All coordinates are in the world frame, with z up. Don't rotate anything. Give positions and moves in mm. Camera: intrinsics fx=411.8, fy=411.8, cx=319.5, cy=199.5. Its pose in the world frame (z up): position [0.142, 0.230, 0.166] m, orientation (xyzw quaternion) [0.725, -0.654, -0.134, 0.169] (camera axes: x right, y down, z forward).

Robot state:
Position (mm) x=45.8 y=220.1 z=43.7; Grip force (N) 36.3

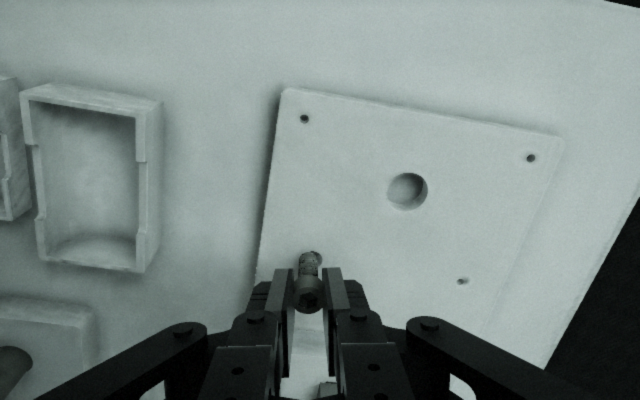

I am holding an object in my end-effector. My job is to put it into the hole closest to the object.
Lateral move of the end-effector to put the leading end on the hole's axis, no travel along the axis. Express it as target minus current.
x=-1.6 y=-1.9 z=0.0
